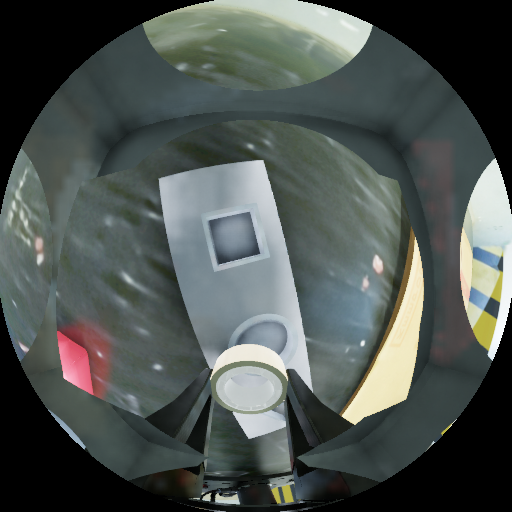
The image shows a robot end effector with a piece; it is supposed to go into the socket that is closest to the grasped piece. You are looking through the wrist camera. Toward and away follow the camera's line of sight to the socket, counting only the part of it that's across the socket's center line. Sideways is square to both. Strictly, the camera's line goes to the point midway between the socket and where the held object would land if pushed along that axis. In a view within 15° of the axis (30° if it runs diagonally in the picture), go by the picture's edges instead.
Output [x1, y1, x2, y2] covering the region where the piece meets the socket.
[140, 230, 330, 420]
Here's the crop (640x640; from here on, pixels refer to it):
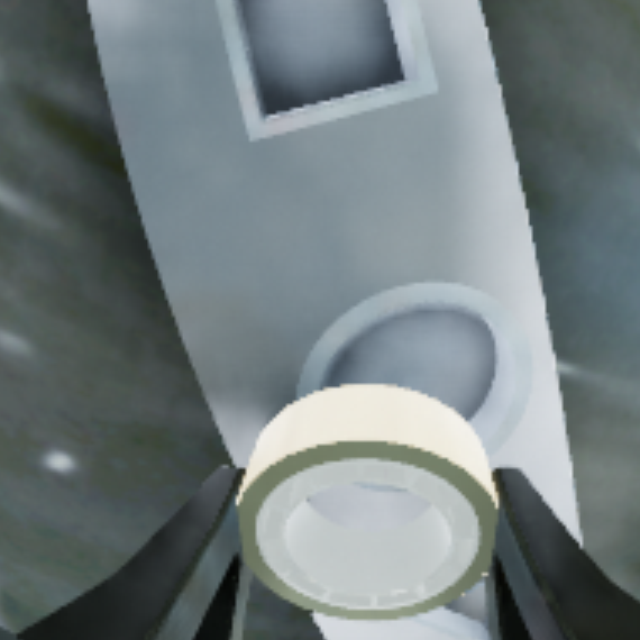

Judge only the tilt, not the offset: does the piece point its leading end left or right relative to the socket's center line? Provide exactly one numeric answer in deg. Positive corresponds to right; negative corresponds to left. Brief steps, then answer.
Leading end at (369, 481)
10 mm back along its center line: (368, 515)
If it were straight, that would be at (382, 514)
The difference has a component of 12.9 px left
At about 6.02 px/mm, that's 12.9 / 6.02 = 2.1 mm
Its rear end leans asin(2.1 / 10) = 12° that way, so its leading end points right
Answer: 12

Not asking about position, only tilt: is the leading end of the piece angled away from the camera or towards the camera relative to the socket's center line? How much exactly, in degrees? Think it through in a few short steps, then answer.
Leading end at (369, 481)
10 mm back along its center line: (368, 515)
If it were straight, that would be at (382, 514)
The difference has a component of 3.7 px towards the camera
At about 4.33 px/mm, that's 3.7 / 4.33 = 0.9 mm
Its rear end leans asin(0.9 / 10) = 5° that way, so its leading end points away from the camera
Answer: Away, 5°

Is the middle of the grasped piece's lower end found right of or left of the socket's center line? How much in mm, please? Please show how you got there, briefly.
Leading end at (369, 481), socket at (421, 396)
Gap along the axis ≈ 18.8 mm
Pushed straight in, it lands at (349, 429)
Its miss has a component of 78.7 px left
Scale that way ≈ 4.85 px/mm
Offset = 78.7 / 4.85 = 16.2 mm
Answer: Left, 16.2 mm

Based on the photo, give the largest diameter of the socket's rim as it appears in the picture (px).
205 px

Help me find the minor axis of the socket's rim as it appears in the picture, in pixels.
167 px

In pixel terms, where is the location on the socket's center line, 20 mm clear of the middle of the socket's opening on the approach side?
(453, 446)

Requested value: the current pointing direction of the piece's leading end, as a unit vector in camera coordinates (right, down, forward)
[-0.01, 0.01, 1.00]

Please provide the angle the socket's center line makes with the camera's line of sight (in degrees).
33°
